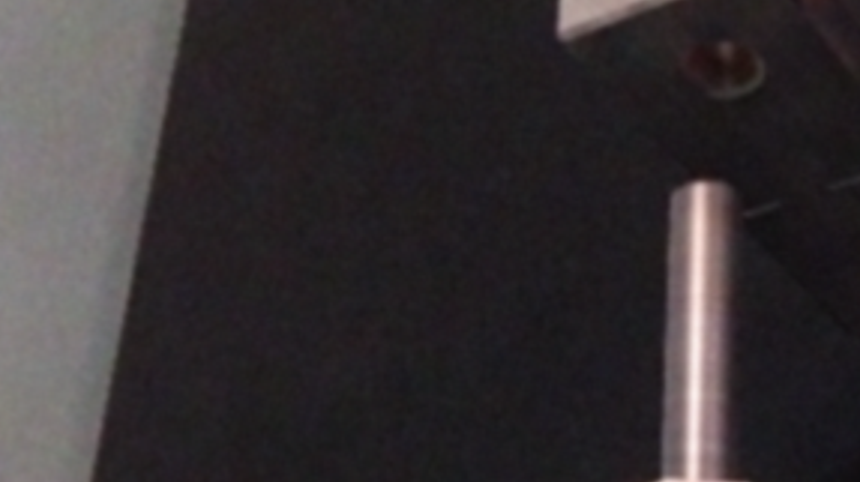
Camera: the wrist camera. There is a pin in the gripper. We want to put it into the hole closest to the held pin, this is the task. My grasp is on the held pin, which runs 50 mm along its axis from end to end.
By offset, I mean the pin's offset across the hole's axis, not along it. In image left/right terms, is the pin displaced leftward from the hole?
Yes

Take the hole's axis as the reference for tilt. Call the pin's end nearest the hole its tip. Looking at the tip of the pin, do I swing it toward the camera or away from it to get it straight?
Away

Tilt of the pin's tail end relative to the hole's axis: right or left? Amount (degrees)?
0°

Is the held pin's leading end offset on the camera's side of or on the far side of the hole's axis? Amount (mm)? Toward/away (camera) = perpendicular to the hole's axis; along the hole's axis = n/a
far side, 5 mm

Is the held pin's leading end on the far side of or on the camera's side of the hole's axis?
far side

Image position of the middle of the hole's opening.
[720, 69]

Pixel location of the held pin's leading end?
[707, 190]

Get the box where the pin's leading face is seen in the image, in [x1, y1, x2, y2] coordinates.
[671, 173, 742, 207]

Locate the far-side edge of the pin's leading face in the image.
[706, 207]

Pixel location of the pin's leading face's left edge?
[671, 189]

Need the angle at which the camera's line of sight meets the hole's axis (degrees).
52°

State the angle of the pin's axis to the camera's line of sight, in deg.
62°

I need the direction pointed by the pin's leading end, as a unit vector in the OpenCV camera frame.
[0.02, -0.94, 0.33]

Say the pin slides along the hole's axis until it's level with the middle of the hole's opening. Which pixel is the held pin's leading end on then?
[709, 107]
